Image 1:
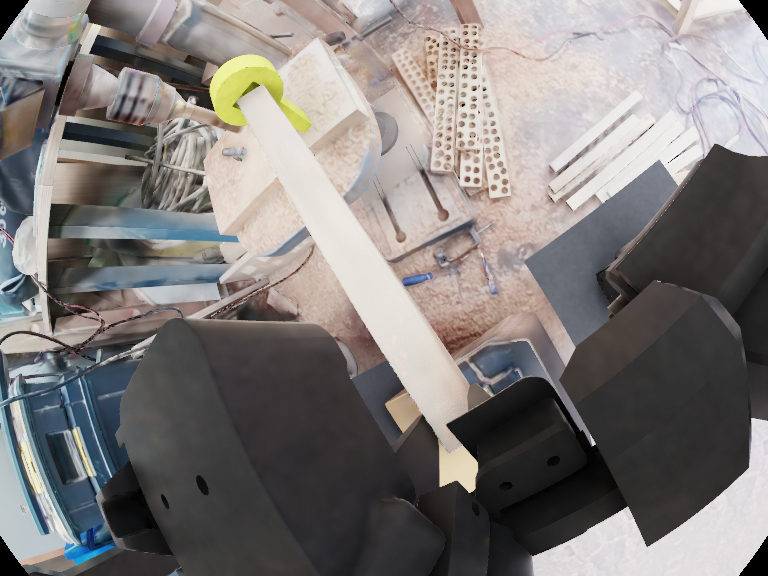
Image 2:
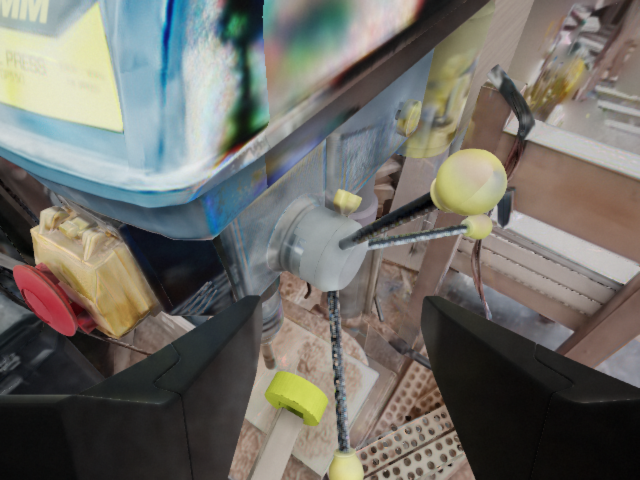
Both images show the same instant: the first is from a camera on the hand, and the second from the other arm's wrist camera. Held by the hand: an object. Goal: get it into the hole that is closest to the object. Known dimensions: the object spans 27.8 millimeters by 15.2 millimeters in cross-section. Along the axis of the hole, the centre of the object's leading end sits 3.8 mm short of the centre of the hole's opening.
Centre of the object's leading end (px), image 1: (252, 97)
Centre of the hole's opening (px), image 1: (249, 97)
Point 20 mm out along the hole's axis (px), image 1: (254, 108)
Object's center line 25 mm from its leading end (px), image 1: (260, 110)
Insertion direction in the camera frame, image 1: [-0.49, -0.85, 0.21]
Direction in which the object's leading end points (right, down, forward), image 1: [-0.53, -0.81, 0.26]
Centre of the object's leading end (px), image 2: (291, 414)
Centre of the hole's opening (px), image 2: (290, 409)
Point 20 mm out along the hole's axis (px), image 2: (281, 427)
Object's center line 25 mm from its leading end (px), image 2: (281, 437)
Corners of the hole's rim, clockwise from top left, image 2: (278, 400), (303, 413), (303, 418), (278, 405)
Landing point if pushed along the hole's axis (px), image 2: (292, 410)
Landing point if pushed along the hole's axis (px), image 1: (251, 95)
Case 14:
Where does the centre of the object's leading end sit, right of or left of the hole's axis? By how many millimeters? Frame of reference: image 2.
Right, 2.6 mm
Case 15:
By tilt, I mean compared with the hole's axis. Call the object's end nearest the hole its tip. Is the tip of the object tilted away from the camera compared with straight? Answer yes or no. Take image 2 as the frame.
yes
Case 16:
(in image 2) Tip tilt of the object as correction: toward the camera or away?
As correction, the tip should be tilted 2° toward the camera.
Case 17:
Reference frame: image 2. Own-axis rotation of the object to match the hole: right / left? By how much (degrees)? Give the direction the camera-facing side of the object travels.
Left, 24 degrees
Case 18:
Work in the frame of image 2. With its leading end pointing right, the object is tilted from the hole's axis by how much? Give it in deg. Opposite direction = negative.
-4
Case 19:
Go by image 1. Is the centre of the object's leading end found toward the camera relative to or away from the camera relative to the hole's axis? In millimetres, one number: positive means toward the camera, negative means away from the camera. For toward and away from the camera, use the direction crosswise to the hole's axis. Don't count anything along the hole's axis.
0.7
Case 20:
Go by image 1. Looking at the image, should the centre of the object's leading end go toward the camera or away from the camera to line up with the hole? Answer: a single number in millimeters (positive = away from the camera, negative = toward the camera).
0.7
